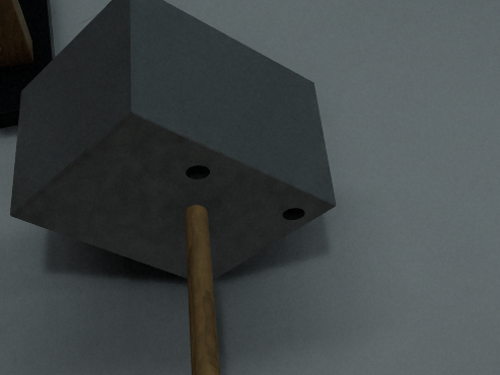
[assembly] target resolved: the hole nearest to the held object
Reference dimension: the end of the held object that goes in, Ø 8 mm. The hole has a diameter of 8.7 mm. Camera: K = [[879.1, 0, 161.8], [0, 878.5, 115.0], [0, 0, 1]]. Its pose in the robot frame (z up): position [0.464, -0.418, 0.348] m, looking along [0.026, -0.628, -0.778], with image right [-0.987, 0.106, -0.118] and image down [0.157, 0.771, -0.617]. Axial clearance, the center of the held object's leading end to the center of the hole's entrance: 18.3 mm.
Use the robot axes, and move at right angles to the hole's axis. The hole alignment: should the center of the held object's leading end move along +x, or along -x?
-x

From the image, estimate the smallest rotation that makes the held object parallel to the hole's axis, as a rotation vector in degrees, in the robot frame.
[-19, 1, -1]

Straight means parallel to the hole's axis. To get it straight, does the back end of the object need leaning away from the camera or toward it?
Away from the camera

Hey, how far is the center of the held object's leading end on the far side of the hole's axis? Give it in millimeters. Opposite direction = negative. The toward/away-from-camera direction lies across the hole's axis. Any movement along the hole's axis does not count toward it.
-2.6

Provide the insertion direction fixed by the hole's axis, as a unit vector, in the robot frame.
[-0.08, -1.00, 0.00]

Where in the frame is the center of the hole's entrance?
(197, 172)

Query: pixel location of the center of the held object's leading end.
(196, 211)

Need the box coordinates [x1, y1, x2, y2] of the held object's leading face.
[184, 202, 207, 220]

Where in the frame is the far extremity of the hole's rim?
(198, 179)

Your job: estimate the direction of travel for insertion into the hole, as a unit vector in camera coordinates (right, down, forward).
[-0.03, -0.78, 0.62]

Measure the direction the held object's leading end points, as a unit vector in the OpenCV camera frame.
[-0.01, -0.54, 0.84]

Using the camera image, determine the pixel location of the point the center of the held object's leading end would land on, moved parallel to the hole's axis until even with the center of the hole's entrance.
(193, 168)

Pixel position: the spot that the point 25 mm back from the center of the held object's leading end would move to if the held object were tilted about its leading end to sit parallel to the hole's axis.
(200, 276)
